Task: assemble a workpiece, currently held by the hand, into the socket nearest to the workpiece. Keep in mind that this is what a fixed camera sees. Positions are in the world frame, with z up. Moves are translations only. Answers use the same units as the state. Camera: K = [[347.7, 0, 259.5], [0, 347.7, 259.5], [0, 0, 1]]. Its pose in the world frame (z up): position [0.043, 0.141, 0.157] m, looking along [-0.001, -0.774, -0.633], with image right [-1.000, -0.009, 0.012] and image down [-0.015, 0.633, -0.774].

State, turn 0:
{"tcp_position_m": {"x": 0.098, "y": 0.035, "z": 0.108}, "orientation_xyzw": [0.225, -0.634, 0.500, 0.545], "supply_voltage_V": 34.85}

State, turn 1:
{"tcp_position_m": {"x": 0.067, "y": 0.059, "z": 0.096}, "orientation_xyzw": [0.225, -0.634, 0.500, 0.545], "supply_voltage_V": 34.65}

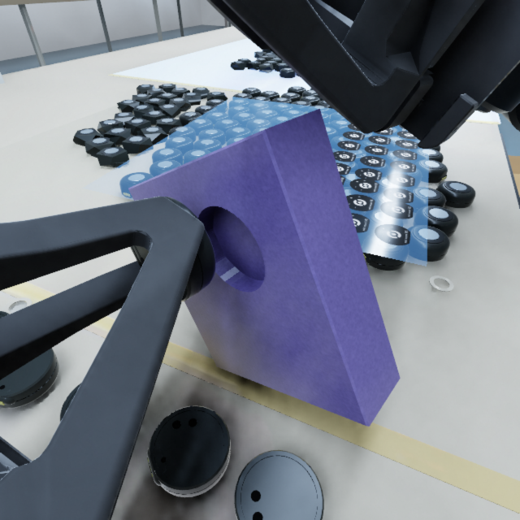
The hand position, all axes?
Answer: {"x": 0.067, "y": 0.059, "z": 0.096}
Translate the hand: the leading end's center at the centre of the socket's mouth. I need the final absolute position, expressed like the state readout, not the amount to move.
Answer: {"x": 0.056, "y": 0.055, "z": 0.088}
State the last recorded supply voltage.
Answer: 34.65 V
